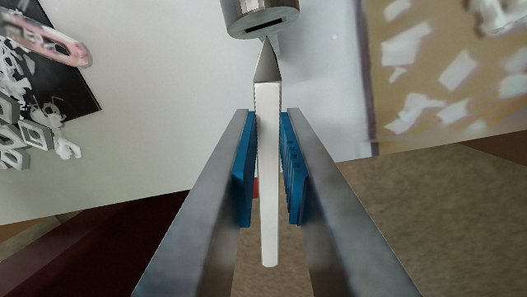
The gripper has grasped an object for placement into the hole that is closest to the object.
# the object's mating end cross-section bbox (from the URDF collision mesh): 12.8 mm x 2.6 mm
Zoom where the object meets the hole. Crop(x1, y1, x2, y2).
crop(190, 0, 360, 170)
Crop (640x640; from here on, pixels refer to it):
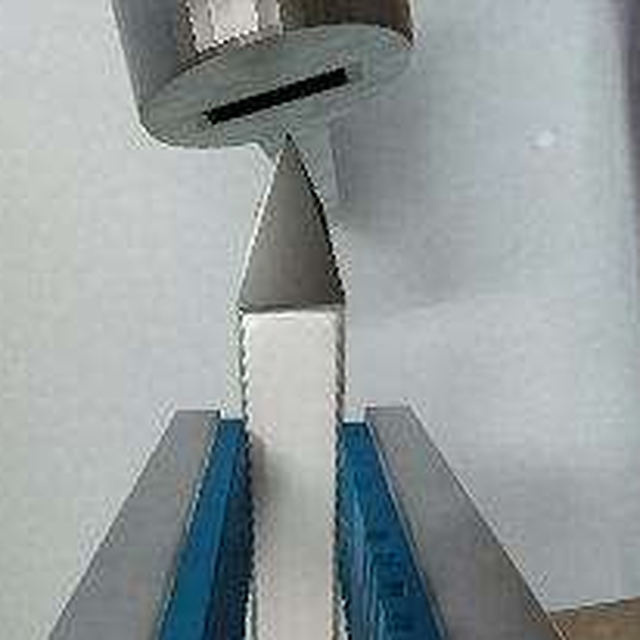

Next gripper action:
Tilt the object's tail end 11° to the right and 3° nearer to the camera, pivoting on its leading end. Turn it 8° anticlockwise, as seen from its tail end. Move the object 1 mm to the left. Then push it straight in.

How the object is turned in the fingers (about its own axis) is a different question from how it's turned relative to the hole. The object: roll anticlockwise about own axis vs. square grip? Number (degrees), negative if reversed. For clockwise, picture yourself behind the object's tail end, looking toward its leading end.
-1
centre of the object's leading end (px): [288, 130]
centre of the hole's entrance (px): [275, 97]
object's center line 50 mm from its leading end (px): [295, 563]
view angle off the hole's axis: 73°
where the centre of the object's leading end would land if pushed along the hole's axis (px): [282, 95]
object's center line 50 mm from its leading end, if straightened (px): [365, 565]
